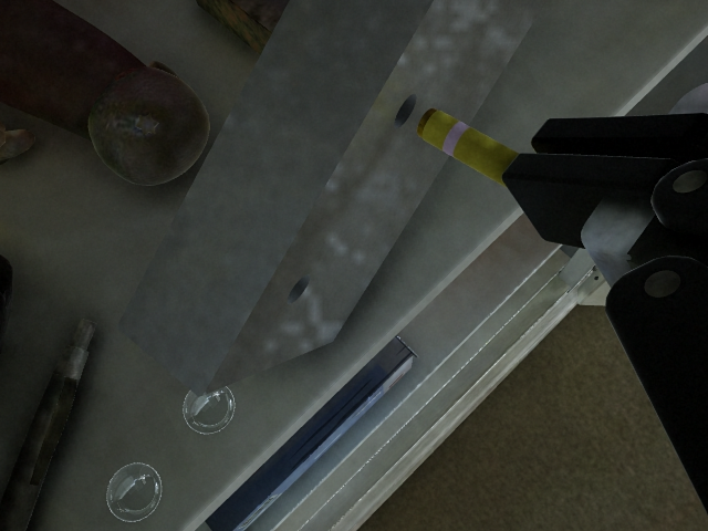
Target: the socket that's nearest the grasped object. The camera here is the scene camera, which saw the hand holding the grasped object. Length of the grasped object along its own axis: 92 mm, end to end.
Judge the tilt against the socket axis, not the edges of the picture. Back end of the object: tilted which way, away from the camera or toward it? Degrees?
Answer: Toward the camera, 5.7°
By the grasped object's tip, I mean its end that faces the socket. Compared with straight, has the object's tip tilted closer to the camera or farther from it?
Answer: Farther from the camera.
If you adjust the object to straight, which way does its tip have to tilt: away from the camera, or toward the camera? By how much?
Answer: Toward the camera, 5.7 degrees
